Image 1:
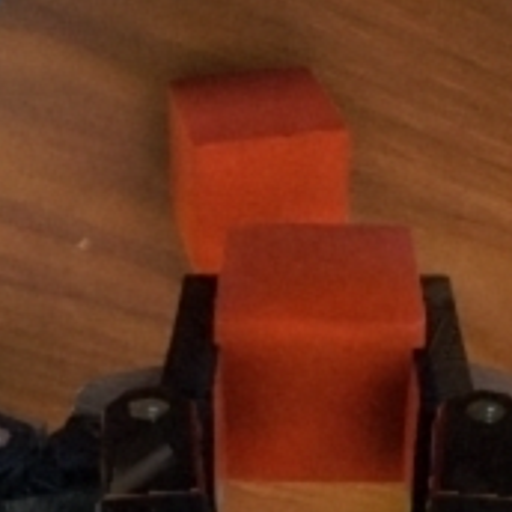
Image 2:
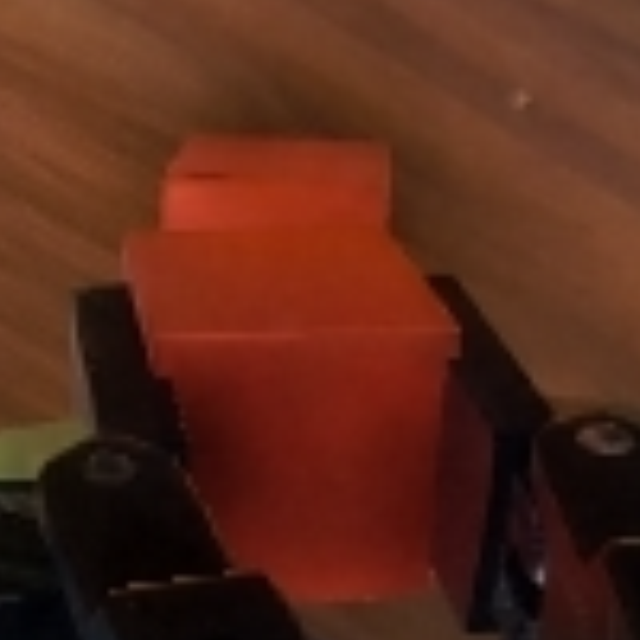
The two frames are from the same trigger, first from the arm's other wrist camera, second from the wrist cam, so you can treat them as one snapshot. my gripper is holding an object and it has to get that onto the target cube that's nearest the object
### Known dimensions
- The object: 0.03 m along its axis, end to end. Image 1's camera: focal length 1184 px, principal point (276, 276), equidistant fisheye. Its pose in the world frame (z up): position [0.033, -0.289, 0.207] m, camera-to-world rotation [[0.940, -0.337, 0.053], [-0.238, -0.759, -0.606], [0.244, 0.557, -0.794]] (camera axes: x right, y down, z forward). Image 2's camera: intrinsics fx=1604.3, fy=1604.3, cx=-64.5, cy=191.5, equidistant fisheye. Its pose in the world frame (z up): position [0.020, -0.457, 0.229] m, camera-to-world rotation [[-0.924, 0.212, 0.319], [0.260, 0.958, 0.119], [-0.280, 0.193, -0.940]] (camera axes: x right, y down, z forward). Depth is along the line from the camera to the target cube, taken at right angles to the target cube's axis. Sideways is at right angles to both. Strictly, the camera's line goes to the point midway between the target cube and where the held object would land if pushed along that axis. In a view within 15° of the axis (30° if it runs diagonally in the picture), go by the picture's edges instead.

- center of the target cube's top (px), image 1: (273, 208)
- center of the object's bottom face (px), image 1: (316, 300)
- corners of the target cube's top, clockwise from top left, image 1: (192, 145), (352, 128), (345, 265), (197, 286)
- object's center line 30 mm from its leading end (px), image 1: (317, 408)
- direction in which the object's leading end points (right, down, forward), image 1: [0.02, -0.49, 0.87]
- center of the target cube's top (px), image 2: (271, 291)
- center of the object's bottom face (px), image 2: (248, 349)
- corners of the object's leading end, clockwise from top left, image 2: (120, 229), (383, 223), (365, 460), (116, 469)
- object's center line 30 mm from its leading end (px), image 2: (302, 470)
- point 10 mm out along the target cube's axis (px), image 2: (264, 312)
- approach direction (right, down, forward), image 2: [0.28, -0.19, 0.94]
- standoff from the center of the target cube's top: 2.8 cm
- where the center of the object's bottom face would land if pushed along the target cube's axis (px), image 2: (269, 286)
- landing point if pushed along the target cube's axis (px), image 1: (274, 211)

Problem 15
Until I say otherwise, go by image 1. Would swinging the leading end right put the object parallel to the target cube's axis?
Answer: no

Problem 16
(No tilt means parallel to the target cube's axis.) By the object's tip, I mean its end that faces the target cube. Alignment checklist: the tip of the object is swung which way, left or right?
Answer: right

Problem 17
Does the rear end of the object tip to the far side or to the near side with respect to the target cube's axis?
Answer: near side

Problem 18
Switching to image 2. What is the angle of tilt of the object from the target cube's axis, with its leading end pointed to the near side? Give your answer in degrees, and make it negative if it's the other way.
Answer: 1
